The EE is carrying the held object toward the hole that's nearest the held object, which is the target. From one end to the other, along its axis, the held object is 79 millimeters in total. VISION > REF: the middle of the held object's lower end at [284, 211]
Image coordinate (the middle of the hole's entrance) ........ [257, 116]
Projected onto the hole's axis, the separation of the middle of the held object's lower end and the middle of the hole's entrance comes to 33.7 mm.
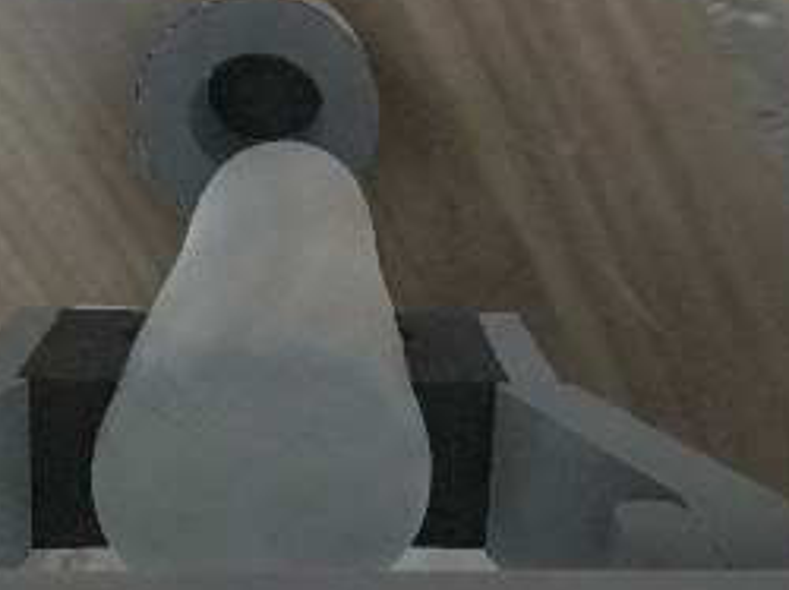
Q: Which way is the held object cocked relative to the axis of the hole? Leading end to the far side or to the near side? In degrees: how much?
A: 3° to the far side

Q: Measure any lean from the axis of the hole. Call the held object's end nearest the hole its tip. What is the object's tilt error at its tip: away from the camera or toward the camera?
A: The tip is off by 3° away from the camera.

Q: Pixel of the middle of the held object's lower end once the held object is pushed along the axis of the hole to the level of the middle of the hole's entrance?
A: [289, 161]

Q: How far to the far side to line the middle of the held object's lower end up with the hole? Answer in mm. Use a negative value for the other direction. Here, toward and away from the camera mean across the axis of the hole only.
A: -9.5

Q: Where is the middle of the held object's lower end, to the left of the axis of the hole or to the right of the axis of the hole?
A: Right

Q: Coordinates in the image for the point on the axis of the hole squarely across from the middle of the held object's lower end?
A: [244, 155]

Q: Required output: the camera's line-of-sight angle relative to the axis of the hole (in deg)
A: 14

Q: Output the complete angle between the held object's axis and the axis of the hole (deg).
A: 3
